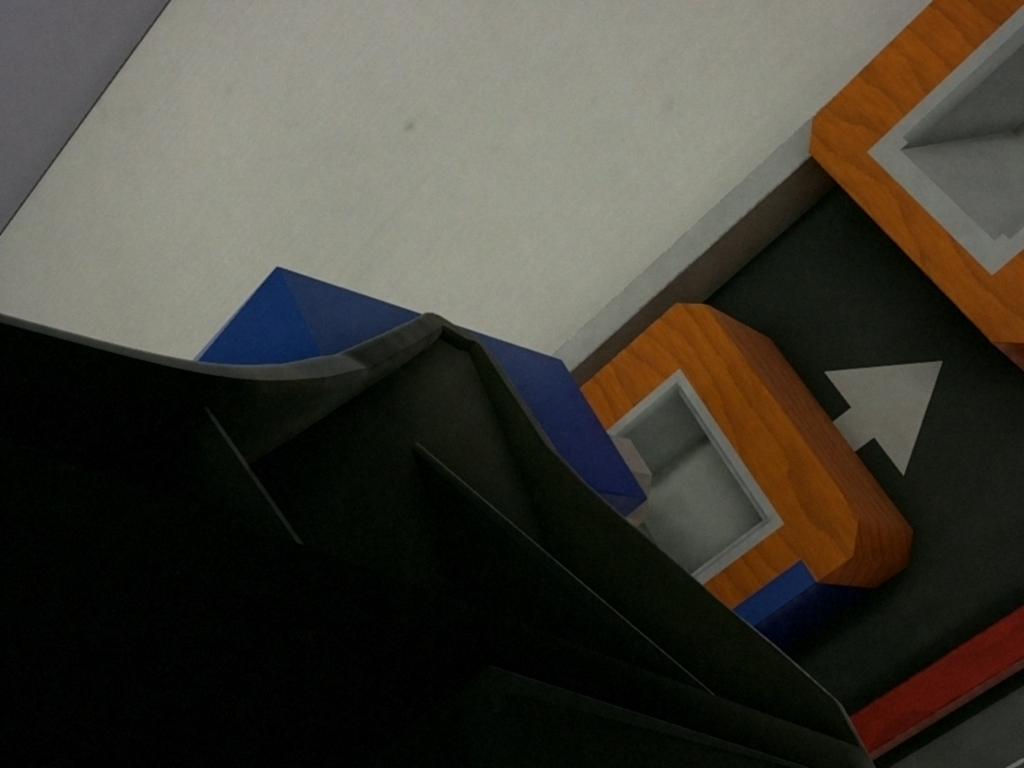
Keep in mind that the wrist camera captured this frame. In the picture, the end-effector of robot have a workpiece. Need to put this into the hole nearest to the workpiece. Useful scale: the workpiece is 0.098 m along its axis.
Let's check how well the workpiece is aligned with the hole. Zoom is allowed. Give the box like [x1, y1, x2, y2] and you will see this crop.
[430, 230, 900, 700]
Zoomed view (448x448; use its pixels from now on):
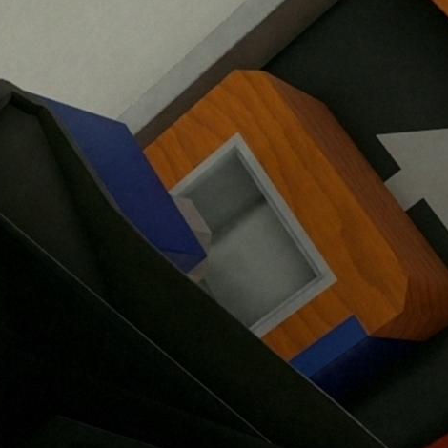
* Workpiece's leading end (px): (164, 247)
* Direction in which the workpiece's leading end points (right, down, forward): [0.58, 0.16, 0.80]
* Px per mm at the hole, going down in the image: 4.8
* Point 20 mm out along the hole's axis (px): (165, 247)
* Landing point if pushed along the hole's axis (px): (206, 255)
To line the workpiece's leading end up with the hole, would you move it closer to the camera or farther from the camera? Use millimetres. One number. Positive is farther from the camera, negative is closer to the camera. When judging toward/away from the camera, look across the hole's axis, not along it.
-2
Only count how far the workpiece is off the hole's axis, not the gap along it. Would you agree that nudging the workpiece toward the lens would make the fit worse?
No
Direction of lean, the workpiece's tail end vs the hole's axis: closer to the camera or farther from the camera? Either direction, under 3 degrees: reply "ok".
ok
